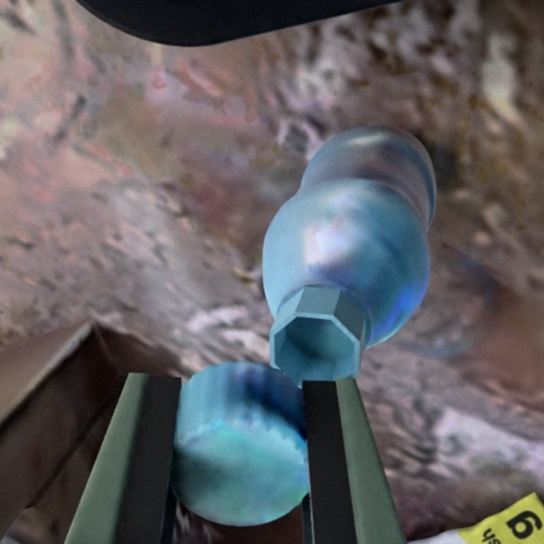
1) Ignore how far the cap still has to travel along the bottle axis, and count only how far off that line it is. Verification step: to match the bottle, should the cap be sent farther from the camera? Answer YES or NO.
YES
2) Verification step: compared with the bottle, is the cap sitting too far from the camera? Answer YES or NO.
NO
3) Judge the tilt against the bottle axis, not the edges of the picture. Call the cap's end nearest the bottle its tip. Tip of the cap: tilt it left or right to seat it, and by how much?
Right by 14°
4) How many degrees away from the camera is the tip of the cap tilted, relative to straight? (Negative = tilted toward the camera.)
-3°
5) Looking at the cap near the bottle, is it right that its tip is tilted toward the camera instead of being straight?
Yes
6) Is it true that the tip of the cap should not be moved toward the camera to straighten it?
Yes
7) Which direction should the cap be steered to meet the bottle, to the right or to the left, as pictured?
It should be steered to the right.
